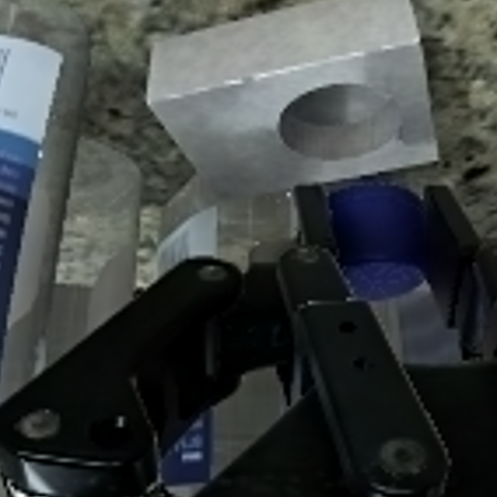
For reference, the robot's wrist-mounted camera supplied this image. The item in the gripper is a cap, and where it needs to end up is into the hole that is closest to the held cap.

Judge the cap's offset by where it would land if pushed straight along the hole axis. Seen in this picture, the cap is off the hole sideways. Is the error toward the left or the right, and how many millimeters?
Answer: Toward the right, 5 mm
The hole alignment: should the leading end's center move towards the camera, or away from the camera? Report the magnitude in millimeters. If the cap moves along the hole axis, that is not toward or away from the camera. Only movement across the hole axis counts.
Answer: Towards, 4 mm
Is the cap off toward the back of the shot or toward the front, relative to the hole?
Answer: Toward the back
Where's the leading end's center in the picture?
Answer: (368, 209)
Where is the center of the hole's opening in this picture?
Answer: (340, 124)
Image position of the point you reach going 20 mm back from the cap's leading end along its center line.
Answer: (373, 276)
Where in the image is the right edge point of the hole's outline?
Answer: (402, 116)
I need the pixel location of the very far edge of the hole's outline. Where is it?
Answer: (345, 159)
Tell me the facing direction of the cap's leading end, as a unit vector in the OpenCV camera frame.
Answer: [0.03, -0.80, 0.61]
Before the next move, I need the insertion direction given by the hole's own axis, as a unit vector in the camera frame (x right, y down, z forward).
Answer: [0.00, -0.80, 0.60]
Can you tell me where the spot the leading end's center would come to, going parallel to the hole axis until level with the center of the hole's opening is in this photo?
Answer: (357, 130)
